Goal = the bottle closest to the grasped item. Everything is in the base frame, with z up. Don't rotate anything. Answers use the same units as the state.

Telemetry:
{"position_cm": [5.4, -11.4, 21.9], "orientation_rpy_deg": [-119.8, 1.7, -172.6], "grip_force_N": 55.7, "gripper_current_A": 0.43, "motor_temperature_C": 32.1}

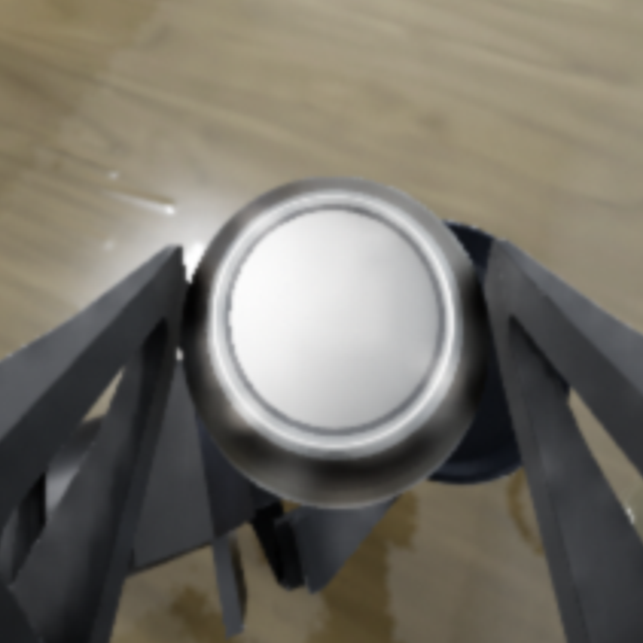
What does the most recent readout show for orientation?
[-119.8, 1.7, -172.6]
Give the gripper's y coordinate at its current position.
-11.4
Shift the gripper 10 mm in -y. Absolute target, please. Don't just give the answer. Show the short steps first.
Now at [5.4, -11.4, 21.9]
Move by [0.0, -1.0, 0.0]
x: 5.4 + 0.0 = 5.4
y: -11.4 - 1.0 = -12.4
z: 21.9 + 0.0 = 21.9
=> [5.4, -12.4, 21.9]
